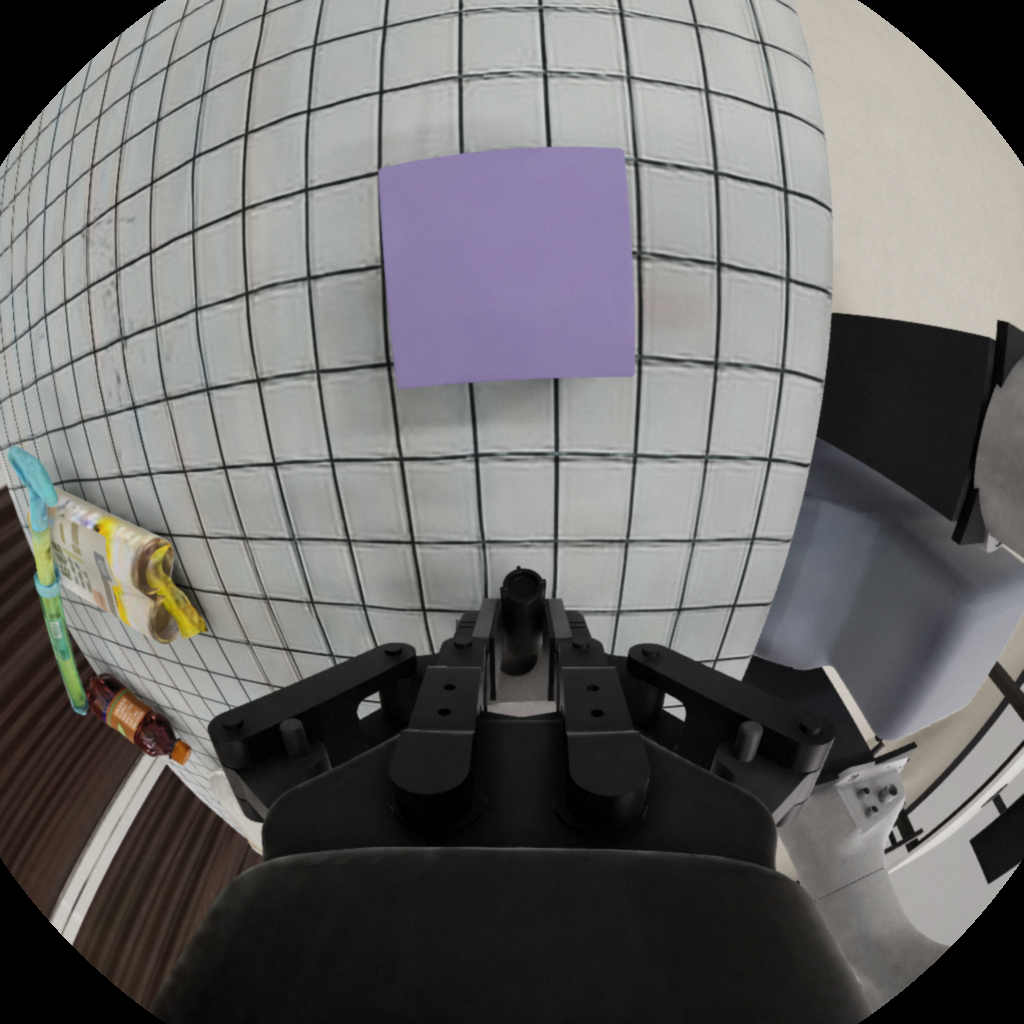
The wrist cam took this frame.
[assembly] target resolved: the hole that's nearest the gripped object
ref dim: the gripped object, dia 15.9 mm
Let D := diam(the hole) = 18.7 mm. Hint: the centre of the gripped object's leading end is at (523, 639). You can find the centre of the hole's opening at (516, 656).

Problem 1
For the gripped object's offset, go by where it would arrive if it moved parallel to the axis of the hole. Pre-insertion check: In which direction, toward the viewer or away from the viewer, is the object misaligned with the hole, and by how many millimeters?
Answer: Away from the viewer, 1.3 mm
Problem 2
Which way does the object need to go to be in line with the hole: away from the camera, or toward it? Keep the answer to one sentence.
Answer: It needs to go toward the camera.
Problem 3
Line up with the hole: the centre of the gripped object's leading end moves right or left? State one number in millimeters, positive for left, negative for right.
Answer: 4.1
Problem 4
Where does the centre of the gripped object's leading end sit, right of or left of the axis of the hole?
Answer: right
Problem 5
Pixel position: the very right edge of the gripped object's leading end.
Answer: (542, 637)
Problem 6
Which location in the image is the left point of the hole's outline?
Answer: (494, 659)
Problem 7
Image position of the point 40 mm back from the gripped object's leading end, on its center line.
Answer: (523, 587)
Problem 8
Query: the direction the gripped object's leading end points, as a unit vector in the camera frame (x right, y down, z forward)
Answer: [0.02, 0.68, 0.73]
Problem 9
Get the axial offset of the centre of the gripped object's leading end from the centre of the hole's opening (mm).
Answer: 12.6 mm
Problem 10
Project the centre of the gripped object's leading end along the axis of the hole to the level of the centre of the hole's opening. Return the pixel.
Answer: (524, 651)
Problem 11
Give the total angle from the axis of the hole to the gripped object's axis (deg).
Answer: 4°
